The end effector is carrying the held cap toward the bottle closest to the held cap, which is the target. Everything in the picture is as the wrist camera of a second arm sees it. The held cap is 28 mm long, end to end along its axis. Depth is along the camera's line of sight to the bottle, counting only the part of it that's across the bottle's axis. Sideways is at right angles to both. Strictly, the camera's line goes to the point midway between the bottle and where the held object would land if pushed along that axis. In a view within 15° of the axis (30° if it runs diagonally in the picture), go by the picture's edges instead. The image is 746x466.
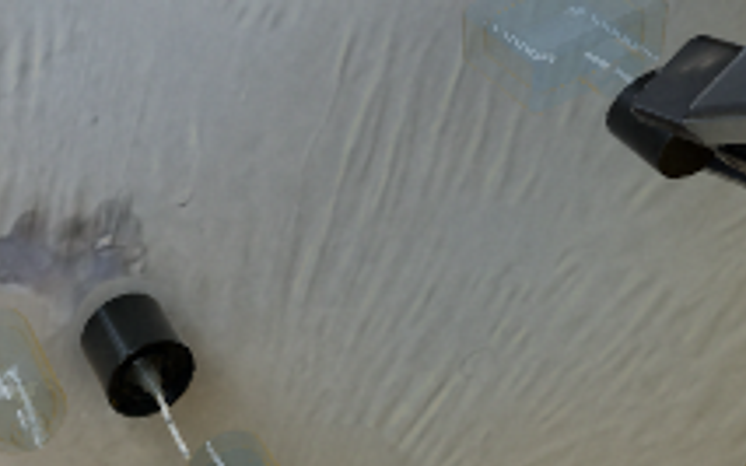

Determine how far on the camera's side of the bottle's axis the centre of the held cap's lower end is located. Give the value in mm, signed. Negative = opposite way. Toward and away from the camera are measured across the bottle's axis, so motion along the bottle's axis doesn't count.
+3
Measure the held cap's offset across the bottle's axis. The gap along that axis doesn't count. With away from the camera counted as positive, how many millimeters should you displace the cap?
3 mm
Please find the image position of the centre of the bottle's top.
(621, 75)
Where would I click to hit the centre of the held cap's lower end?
(644, 103)
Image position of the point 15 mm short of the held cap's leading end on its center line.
(673, 125)
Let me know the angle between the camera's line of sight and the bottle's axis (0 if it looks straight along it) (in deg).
40°
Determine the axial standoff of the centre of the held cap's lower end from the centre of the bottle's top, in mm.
19 mm
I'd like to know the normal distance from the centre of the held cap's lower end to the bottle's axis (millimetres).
4 mm
